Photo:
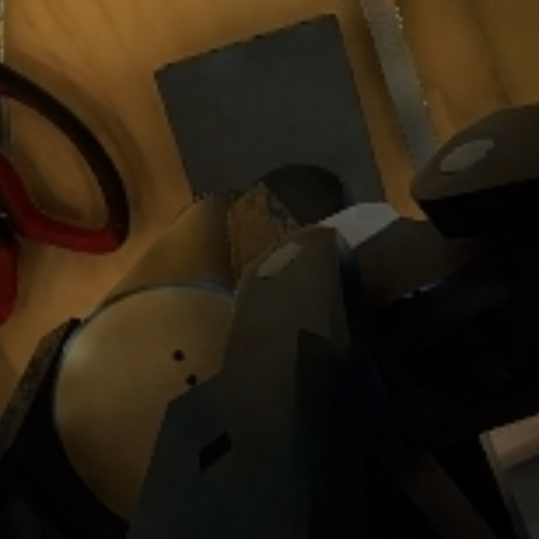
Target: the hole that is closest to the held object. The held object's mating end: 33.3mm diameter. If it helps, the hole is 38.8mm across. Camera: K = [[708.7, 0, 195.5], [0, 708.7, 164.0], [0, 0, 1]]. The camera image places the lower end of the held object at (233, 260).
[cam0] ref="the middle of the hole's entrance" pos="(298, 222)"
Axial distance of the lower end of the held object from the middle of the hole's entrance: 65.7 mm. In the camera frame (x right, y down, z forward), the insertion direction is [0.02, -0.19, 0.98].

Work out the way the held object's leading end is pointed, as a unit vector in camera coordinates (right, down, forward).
[0.12, -0.09, 0.99]
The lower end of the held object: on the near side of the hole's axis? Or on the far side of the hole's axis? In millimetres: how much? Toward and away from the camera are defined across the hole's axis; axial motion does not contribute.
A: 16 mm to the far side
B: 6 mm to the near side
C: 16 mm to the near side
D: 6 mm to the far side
C
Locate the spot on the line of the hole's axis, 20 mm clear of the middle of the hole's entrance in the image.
(306, 240)
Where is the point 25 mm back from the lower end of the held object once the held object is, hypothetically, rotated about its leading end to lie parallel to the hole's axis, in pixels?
(237, 301)
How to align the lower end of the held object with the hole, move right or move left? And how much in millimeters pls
20 mm right
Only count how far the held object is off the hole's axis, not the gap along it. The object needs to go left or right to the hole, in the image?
Right
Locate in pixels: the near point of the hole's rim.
(282, 165)
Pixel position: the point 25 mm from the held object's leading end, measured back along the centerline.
(225, 289)
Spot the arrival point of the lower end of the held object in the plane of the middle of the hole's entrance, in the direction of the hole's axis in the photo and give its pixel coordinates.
(226, 194)
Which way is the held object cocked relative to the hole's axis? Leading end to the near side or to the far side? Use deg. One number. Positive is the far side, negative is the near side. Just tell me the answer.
7
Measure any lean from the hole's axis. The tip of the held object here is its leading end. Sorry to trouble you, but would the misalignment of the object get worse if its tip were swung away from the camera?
Yes
